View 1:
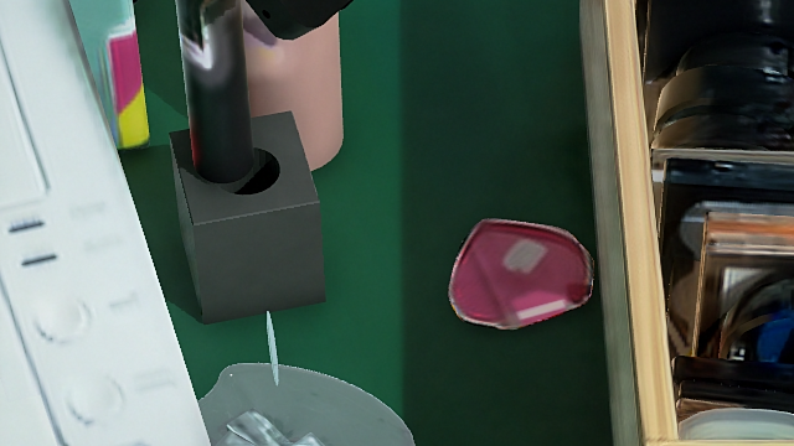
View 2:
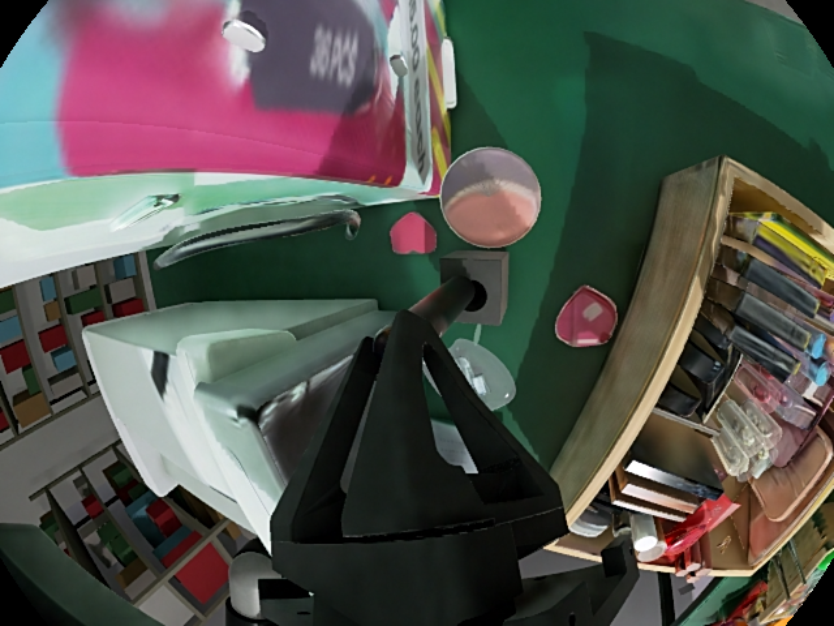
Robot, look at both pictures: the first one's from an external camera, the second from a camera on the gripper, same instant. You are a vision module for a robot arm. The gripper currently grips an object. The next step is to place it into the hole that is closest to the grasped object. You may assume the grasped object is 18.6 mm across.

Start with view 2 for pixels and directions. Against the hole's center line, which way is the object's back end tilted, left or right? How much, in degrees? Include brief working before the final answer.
Leading end at [460, 289]
50 mm back along its center line: [436, 312]
If it were straight, that would be at [436, 312]
The difference has a component of 0.1 px left
At about 1.97 px/mm, that's 0.1 / 1.97 = 0.1 mm
Its back end leans asin(0.1 / 50) = 0° that way
=> 0°

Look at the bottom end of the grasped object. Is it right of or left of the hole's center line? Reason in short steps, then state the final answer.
Leading end at [460, 289], hole at [470, 295]
Gap along the axis ≈ 1.1 mm
Pushed straight in, it lands at [461, 289]
Its miss has a component of 9.7 px left
Scale that way ≈ 1.56 px/mm
Offset = 9.7 / 1.56 = 6.2 mm
=> left

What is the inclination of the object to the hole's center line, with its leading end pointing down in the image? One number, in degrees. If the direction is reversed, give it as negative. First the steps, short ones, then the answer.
Leading end at [460, 289]
50 mm back along its center line: [436, 312]
If it were straight, that would be at [436, 312]
The difference has a component of 0.2 px up in the image
At about 1.96 px/mm, that's 0.2 / 1.96 = 0.1 mm
Its back end leans asin(0.1 / 50) = 0° that way
=> 0

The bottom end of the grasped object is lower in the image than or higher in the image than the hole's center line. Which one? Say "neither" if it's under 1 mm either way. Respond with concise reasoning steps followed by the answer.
Leading end at [460, 289], hole at [470, 295]
Gap along the axis ≈ 1.1 mm
Pushed straight in, it lands at [461, 289]
Its miss has a component of 5.5 px up in the image
Scale that way ≈ 1.55 px/mm
Offset = 5.5 / 1.55 = 3.5 mm
=> higher

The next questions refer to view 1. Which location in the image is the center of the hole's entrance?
[246, 170]

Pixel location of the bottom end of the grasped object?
[224, 163]

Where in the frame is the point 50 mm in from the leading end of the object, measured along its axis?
[212, 42]

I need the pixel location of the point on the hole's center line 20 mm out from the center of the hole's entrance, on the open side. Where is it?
[242, 123]

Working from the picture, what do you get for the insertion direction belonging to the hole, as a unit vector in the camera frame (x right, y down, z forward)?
[0.02, 0.69, 0.72]

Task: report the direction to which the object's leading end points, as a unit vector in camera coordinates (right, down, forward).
[0.02, 0.69, 0.72]

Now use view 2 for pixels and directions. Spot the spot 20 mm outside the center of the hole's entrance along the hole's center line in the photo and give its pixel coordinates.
[463, 304]

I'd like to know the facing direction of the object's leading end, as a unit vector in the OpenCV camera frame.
[0.35, -0.28, 0.89]

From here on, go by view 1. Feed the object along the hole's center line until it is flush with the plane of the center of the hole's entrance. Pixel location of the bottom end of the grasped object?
[224, 165]

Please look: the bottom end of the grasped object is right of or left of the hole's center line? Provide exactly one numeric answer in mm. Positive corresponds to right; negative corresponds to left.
-6.5
